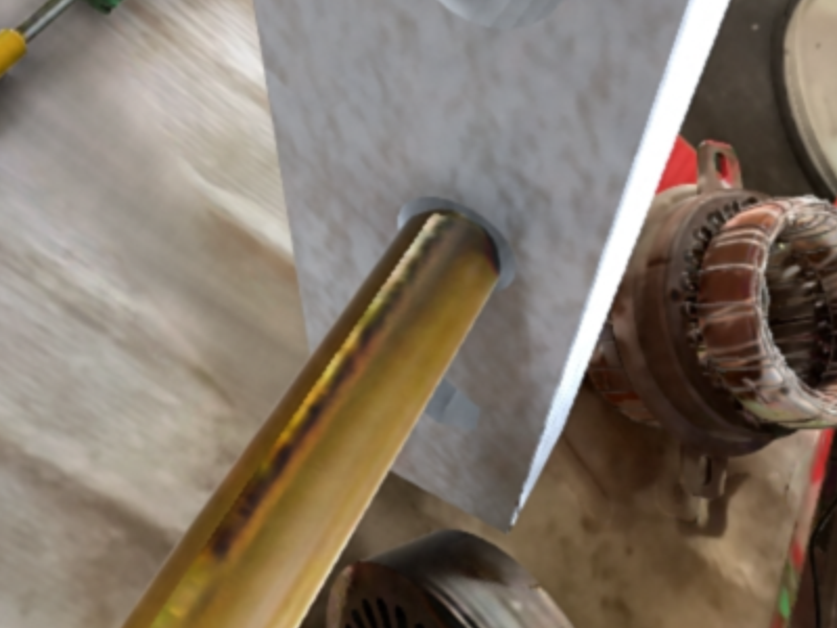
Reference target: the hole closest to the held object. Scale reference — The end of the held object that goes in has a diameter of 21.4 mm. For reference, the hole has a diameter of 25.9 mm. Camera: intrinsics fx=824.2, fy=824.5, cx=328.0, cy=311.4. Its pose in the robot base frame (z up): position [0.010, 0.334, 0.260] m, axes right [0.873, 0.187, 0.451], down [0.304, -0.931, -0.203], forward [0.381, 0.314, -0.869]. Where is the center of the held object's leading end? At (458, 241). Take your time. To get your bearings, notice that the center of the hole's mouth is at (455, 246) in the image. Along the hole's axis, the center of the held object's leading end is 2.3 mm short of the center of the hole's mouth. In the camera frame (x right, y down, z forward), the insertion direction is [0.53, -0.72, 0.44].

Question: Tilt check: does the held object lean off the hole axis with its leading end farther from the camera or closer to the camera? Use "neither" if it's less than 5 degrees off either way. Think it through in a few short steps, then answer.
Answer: Leading end at (458, 241)
50 mm back along its center line: (317, 449)
If it were straight, that would be at (318, 449)
The difference has a component of 0.8 px farther from the camera
At about 1.91 px/mm, that's 0.8 / 1.91 = 0.4 mm
Its tail end leans asin(0.4 / 50) = 0° that way
Final answer: neither

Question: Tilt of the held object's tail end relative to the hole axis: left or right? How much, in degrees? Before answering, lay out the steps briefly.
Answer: Leading end at (458, 241)
50 mm back along its center line: (317, 449)
If it were straight, that would be at (318, 449)
The difference has a component of 0.2 px left
At about 6.07 px/mm, that's 0.2 / 6.07 = 0.0 mm
Its tail end leans asin(0.0 / 50) = 0° that way
Final answer: 0 degrees

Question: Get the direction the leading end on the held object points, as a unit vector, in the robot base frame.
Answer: [0.41, 0.91, 0.01]

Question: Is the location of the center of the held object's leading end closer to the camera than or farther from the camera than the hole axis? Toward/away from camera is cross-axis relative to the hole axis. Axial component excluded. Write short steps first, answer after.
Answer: Leading end at (458, 241), hole at (455, 246)
Gap along the axis ≈ 2.3 mm
Pushed straight in, it lands at (463, 233)
Its miss has a component of 15.5 px closer to the camera
Scale that way ≈ 3.0 px/mm
Offset = 15.5 / 3.0 = 5.2 mm
Final answer: Closer

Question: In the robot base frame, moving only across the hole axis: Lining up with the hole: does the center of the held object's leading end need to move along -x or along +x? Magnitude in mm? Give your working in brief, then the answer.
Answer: Move right ≈ 0.0 mm, along [0.86, -0.39, 0.33]
Move farther from the camera ≈ 5.2 mm, along [0.30, -0.14, -0.94]
x: 0.0 × 0.86 + 5.2 × 0.3 = 1.6 mm
Final answer: 1.6 mm +x

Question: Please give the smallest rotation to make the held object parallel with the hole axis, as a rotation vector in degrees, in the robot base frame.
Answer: [0, 0, 0]

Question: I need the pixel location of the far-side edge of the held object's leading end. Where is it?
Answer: (442, 264)

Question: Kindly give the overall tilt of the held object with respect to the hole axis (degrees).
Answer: 0
